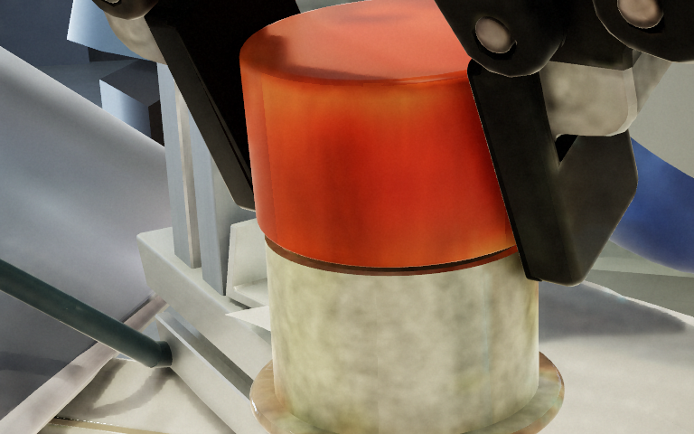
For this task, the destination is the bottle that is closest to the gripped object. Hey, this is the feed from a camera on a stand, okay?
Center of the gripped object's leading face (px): x=408, y=204
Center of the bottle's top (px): x=400, y=227
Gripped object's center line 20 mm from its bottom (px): x=399, y=67
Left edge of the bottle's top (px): x=263, y=232
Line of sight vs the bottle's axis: 71°
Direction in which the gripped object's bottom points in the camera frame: [0.08, 0.92, 0.38]
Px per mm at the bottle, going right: 7.2
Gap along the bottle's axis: 2.2 mm
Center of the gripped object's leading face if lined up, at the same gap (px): x=400, y=212
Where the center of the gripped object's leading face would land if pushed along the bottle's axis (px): x=409, y=219
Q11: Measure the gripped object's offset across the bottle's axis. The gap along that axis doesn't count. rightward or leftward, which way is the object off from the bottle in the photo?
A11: rightward
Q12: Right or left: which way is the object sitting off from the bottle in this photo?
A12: right
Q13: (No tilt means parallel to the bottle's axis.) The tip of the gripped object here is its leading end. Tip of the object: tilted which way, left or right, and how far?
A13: 2° to the right
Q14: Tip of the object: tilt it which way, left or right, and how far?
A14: 2° to the left
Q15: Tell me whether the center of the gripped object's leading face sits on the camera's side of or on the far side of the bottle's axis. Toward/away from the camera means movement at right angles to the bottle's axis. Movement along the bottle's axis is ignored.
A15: Far side
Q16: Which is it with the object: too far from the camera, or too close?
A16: Too far from the camera, 3.3 mm.
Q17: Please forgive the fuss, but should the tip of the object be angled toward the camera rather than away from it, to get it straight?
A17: Yes
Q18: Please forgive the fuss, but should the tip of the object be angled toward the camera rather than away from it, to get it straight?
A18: Yes
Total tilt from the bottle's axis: 4°
